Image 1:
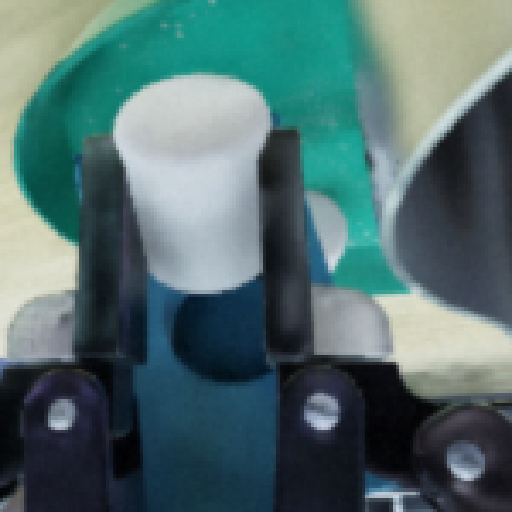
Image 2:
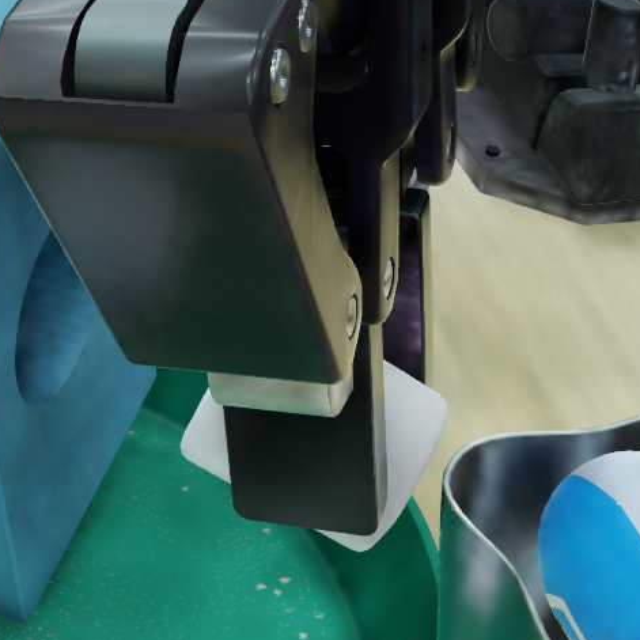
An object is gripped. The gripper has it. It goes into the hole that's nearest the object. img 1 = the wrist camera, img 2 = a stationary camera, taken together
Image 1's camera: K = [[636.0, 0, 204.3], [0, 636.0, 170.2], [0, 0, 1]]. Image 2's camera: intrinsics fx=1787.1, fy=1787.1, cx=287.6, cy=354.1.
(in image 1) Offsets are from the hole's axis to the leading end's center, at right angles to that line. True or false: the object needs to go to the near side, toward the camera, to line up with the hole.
True
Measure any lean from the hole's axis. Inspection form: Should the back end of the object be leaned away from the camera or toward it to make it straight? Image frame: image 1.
The back end should be leaned 22° toward the camera.
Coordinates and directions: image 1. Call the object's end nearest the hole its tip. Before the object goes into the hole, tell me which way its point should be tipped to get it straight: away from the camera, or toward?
Away
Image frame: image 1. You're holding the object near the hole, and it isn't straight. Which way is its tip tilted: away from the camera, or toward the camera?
toward
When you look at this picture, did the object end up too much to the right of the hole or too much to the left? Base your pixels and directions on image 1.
left
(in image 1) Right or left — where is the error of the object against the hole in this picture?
Left
